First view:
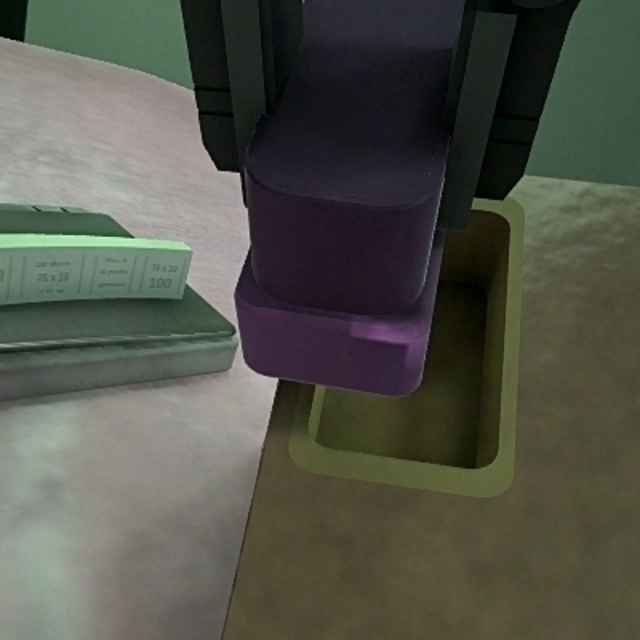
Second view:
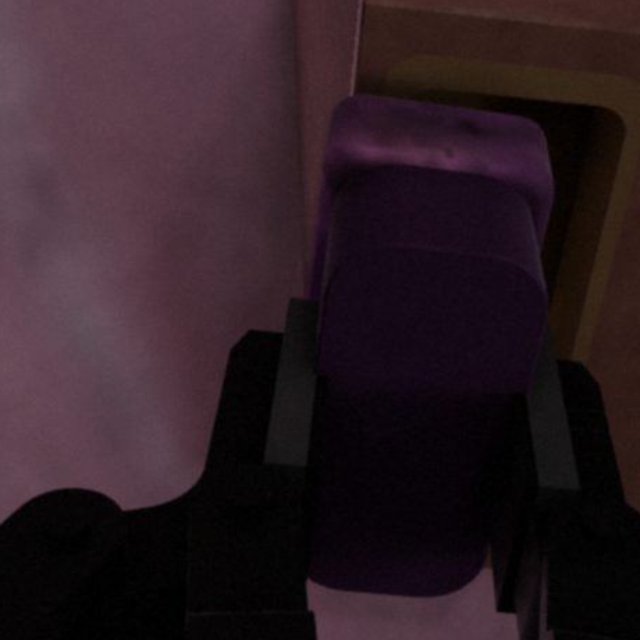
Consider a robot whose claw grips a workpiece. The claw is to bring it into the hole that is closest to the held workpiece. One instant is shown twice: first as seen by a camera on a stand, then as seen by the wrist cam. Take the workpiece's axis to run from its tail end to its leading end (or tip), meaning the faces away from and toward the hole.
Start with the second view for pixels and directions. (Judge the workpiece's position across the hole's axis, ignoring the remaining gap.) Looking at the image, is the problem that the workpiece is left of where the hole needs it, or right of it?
It's left of it.

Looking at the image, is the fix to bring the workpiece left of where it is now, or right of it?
The fix is to bring it right.

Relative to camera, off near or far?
Near

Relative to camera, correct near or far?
Far

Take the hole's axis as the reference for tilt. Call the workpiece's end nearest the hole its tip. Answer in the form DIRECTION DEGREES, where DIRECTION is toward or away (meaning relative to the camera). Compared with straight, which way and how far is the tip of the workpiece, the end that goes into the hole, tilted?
away 3

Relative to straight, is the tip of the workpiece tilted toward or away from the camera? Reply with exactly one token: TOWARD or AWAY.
AWAY

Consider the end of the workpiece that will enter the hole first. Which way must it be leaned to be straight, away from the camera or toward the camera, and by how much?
Toward the camera, 3°

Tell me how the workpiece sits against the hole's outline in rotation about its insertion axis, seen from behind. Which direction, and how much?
Clockwise, 2 degrees

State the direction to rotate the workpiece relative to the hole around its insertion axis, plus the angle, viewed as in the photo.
counterclockwise, 2°
